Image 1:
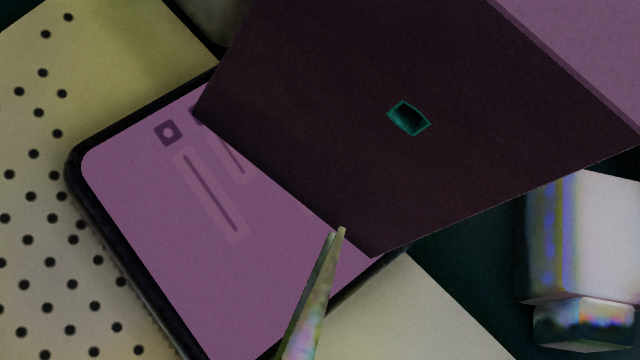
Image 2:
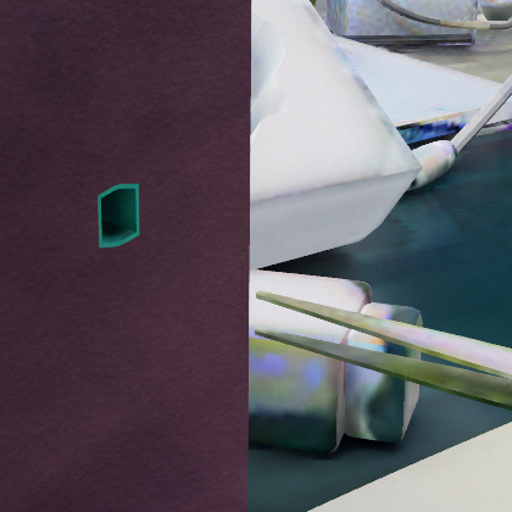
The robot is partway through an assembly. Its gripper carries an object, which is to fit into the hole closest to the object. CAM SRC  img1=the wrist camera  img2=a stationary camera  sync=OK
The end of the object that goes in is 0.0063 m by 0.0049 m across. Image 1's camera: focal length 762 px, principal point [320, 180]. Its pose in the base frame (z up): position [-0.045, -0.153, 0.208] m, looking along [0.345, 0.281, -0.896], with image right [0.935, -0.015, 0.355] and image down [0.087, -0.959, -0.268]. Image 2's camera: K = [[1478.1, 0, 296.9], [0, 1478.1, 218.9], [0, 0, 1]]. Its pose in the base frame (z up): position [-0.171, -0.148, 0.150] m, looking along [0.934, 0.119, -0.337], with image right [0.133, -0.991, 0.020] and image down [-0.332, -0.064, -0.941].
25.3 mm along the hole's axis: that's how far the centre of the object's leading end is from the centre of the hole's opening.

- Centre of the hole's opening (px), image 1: [408, 118]
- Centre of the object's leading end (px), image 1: [337, 229]
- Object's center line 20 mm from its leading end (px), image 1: [305, 325]
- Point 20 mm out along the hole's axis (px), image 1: [358, 191]
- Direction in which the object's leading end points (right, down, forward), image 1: [0.32, -0.88, 0.35]
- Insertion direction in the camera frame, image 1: [0.53, -0.73, 0.43]
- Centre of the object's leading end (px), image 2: [256, 312]
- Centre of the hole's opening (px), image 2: [119, 215]
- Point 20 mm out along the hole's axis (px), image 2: [216, 251]
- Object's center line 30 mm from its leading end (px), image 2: [462, 366]
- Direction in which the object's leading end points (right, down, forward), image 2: [-0.89, -0.20, 0.42]
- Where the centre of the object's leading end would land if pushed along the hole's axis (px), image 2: [132, 263]
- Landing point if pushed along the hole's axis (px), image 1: [399, 138]
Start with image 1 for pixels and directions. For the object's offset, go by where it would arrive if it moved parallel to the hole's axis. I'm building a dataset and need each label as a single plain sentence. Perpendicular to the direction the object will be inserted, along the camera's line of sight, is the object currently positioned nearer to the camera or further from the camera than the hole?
It is positioned further from the camera.
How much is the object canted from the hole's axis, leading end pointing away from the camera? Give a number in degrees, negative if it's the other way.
-5
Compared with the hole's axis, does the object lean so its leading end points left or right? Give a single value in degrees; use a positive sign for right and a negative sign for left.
-15
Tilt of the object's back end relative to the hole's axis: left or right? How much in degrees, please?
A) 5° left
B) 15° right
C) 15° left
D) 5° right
B
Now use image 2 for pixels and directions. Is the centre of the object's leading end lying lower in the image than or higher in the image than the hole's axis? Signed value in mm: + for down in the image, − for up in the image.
5.7
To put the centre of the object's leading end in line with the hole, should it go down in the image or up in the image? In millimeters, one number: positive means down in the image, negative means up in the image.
-5.7
